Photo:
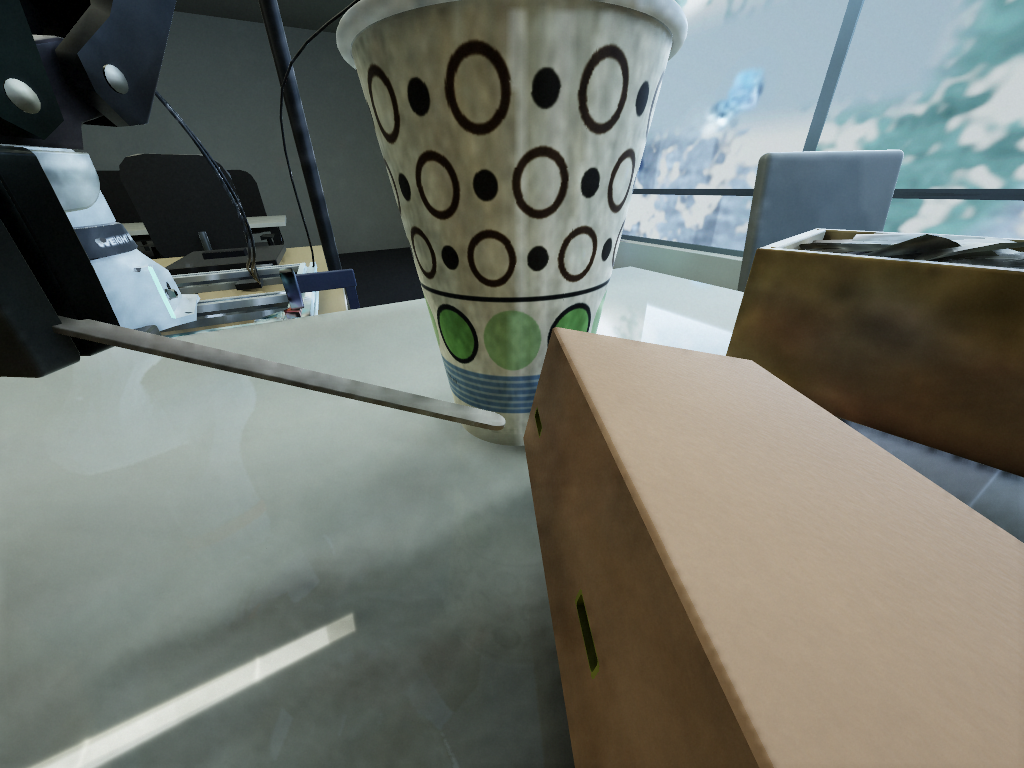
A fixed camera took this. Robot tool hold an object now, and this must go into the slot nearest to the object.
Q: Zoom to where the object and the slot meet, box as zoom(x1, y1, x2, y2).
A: zoom(330, 290, 580, 540)
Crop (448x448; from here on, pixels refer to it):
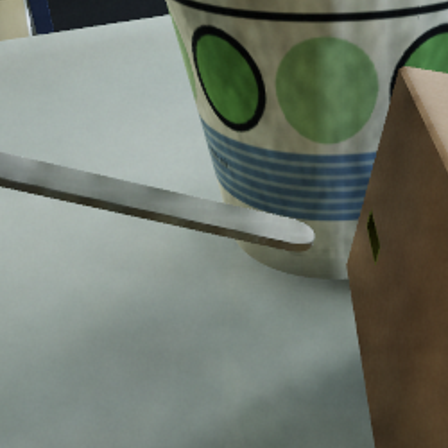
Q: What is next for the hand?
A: Tilt the object's rear end 6° down in the image, pivoting on its leading end. Roll it 5° clockwise, as seen from its rear end. Shift the object 1 mm up in the image and 5 mm toward the camera. Then slide it straight in.
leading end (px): (314, 239)
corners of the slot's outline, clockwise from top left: (371, 210), (379, 246), (375, 262), (367, 226)
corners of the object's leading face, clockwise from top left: (315, 224), (315, 246), (312, 255), (312, 233)
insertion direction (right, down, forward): [0.98, 0.14, 0.16]
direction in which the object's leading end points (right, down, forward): [0.96, 0.23, 0.13]
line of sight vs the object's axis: 82°
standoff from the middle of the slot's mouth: 6 mm
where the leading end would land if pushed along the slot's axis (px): (363, 245)
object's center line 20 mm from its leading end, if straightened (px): (151, 219)
